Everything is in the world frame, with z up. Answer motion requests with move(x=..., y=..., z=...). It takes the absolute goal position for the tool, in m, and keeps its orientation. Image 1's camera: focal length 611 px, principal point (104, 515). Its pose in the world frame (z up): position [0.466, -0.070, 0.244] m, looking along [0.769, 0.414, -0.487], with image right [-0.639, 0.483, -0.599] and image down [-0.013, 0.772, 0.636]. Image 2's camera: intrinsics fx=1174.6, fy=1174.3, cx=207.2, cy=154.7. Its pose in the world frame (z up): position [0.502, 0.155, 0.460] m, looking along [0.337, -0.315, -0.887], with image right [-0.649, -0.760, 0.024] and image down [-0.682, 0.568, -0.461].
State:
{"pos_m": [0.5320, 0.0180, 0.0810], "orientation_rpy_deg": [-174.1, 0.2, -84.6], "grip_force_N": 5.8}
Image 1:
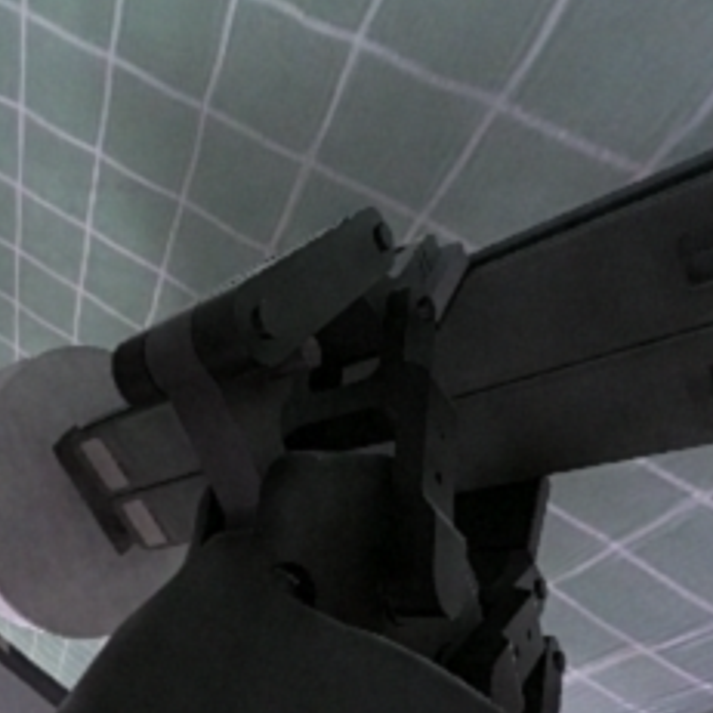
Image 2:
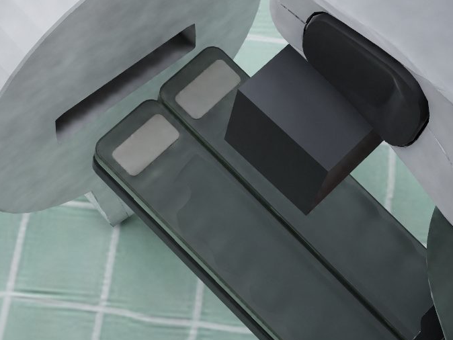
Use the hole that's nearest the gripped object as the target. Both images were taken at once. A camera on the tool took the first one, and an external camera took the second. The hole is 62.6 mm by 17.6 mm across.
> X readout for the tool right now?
0.5320
